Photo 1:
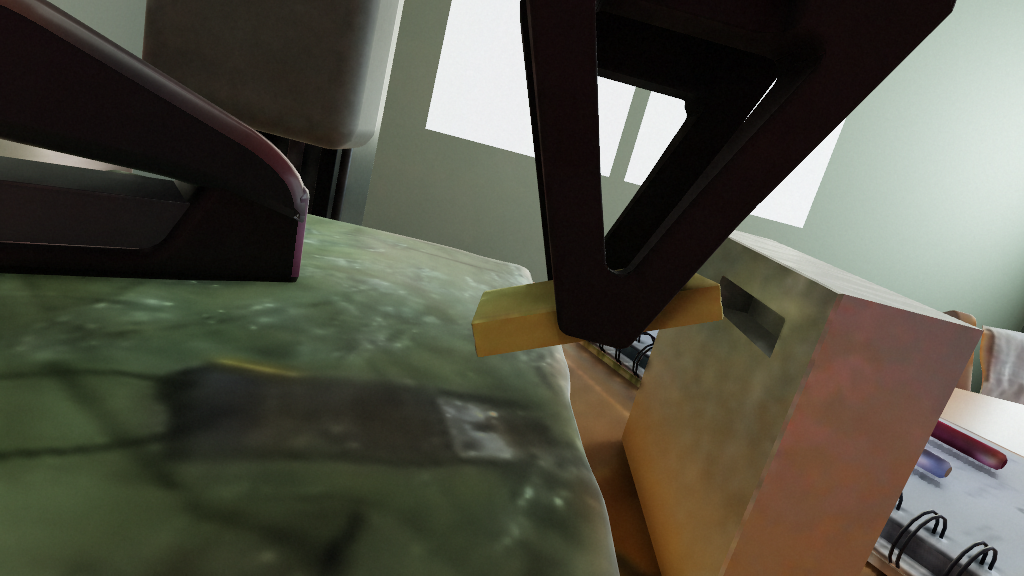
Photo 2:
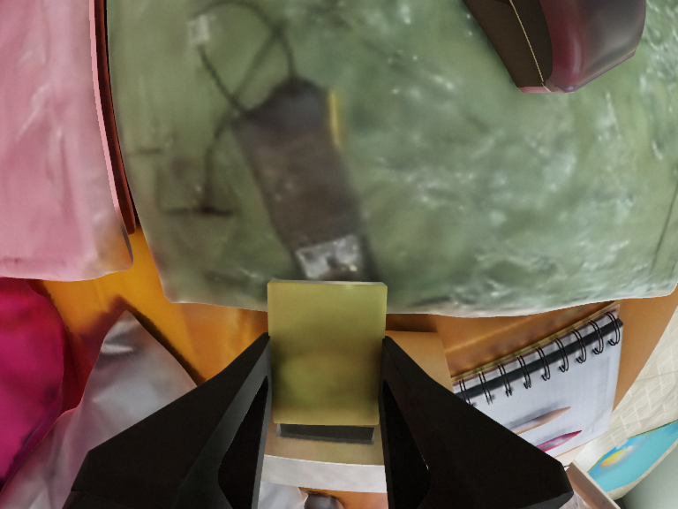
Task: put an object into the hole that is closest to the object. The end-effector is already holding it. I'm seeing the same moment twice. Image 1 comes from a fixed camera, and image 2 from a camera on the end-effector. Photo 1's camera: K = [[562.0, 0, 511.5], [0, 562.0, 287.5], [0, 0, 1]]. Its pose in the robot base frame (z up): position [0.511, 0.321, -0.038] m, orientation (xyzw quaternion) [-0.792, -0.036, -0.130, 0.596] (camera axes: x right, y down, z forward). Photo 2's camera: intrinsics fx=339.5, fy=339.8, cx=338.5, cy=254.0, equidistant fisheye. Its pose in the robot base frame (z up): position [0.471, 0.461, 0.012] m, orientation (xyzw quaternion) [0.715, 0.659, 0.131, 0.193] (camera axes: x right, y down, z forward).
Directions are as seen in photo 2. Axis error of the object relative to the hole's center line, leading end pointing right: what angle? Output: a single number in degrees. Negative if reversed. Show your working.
Leading end at (325, 420)
50 mm back along its center line: (327, 284)
If it were straight, that would be at (329, 311)
The difference has a component of 2.1 px left
At about 3.41 px/mm, that's 2.1 / 3.41 = 0.6 mm
Its tail end leans asin(0.6 / 50) = 1° that way, so its leading end points right
So: +1
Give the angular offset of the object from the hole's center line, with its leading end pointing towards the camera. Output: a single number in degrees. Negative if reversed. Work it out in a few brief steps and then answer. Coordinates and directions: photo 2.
If it were straight, the object would be seen about 35° from end-on
It's seen about 58° from end-on
Its tail end leans 58 - 35 = 23° away from the camera, so its leading end points towards the camera
So: +23
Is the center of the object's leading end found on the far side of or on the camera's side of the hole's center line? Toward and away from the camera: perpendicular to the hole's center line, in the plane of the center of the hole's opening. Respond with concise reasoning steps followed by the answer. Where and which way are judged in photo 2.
Photo 2: leading end at (325, 420), hole at (325, 432)
Photo 1: leading end at (695, 285), hole at (743, 310)
Let g be the gap along the axis, d the offset away from photo 2's camera, and s the offset to the right in photo 2
s ≈ 0.1 mm
In photo 2 it looks 4.5 mm out along the axis: 0.54 g + 0.84 d = 4.5
In photo 1 it looks 11.4 mm out along the axis: 0.91 g + 0.05 d + 0.4 s = 11.4
Solving: g = 12.6 mm, d = -2.8 mm
So: camera's side
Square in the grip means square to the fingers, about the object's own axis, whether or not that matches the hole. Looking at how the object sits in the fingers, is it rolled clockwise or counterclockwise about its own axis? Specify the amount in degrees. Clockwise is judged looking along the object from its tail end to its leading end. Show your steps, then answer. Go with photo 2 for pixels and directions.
Across its leading end, its midline runs from (274, 418) to (377, 420)
Square in the fingers, that would run from (274, 418) to (377, 420)
So it's rolled about 0°
So: 0°
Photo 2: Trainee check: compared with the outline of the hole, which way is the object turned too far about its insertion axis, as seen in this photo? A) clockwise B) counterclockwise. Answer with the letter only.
B
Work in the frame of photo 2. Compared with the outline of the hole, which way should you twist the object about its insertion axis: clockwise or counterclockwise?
Twist it clockwise.
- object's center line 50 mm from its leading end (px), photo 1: (483, 317)
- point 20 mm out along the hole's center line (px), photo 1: (661, 289)
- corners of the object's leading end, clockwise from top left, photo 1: (671, 259), (722, 282), (726, 319), (674, 287)
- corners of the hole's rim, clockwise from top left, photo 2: (278, 418), (374, 427), (374, 445), (274, 436)
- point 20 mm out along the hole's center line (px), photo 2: (326, 402)
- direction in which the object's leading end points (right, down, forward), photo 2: [-0.02, 1.00, 0.06]
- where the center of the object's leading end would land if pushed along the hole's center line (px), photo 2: (325, 438)
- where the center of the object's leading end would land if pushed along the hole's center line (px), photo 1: (747, 298)
